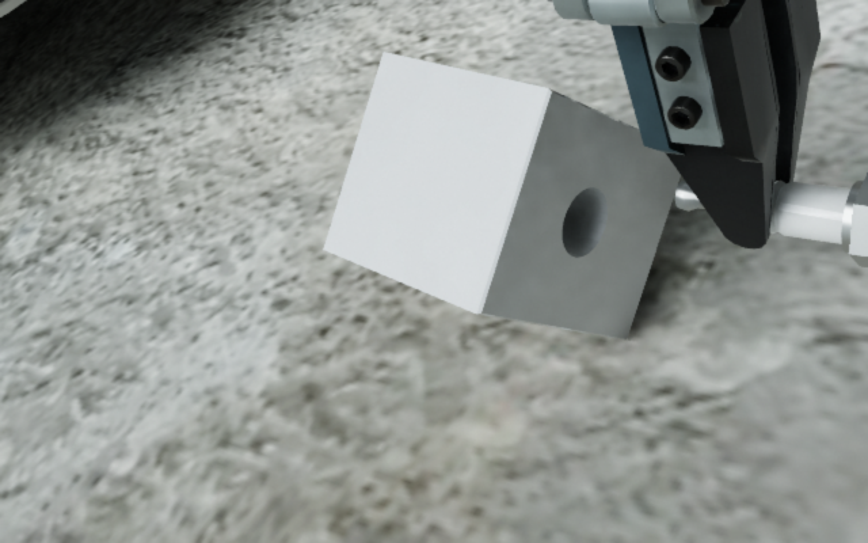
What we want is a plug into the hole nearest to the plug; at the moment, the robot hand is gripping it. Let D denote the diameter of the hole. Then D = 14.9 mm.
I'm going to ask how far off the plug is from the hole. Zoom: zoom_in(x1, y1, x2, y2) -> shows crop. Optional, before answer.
zoom_in(408, 0, 868, 460)
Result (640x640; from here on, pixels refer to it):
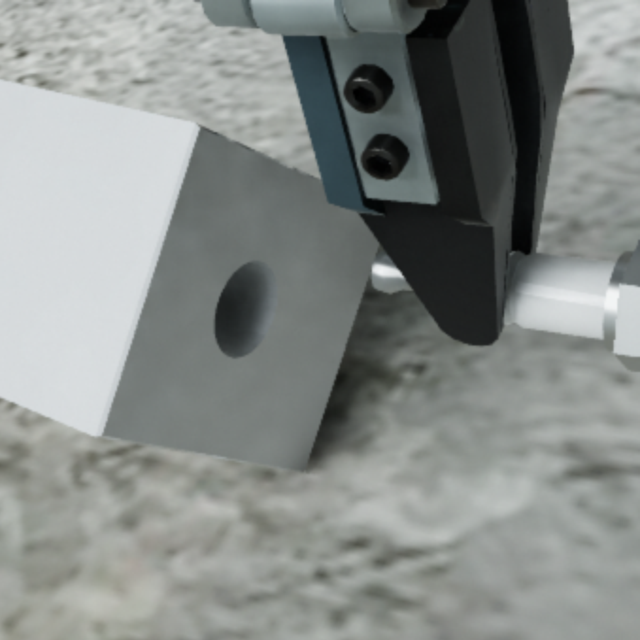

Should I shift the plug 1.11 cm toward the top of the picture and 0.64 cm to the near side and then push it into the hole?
Not yet. That move goes the wrong way. Tilt the plug's tail end 7.5 degrees toward the bottom of the picture and 7.8 degrees to the near side, pivoting on its leading end. Shift the plug 1.11 cm toward the bottom of the picture and 0.64 cm to the near side. Then slide it straight in.

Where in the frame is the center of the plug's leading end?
[379, 270]

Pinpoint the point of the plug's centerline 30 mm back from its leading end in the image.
[588, 298]

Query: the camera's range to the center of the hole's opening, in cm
23.5 cm

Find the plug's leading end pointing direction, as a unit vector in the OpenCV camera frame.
[-0.81, -0.16, 0.56]

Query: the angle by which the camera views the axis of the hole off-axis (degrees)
55.0 degrees

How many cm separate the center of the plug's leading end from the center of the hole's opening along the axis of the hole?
1.58 cm

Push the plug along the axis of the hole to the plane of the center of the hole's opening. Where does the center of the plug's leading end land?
[291, 246]
